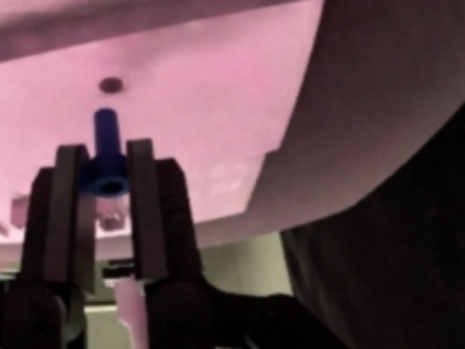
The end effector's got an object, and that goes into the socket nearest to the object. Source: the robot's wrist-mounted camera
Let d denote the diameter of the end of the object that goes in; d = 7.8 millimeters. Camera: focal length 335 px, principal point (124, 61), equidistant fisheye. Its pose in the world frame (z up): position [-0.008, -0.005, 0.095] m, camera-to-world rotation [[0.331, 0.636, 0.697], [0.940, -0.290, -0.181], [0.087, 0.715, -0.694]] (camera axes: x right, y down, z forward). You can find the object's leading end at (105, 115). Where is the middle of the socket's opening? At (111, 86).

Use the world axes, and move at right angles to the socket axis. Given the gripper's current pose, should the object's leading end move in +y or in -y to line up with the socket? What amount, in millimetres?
+y, 2.5 mm
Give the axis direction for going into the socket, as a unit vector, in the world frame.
[0.00, 0.00, -1.00]
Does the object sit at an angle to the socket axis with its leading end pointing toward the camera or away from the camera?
away
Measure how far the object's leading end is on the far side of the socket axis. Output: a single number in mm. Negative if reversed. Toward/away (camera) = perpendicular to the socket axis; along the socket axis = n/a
-0.3
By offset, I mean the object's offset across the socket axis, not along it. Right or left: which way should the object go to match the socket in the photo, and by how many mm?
Right, 2.7 mm
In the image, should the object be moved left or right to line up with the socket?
Right
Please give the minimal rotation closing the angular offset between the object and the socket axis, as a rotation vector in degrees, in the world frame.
[3, 7, 0]
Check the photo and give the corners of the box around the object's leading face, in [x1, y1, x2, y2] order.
[93, 107, 117, 123]
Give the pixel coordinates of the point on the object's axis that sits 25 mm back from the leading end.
(111, 182)
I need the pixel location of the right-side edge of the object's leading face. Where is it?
(117, 114)
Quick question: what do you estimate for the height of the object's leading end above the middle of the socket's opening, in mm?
12.2 mm
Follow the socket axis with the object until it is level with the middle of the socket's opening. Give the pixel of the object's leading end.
(103, 86)
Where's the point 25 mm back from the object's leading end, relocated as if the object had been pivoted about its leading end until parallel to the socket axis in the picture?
(110, 187)
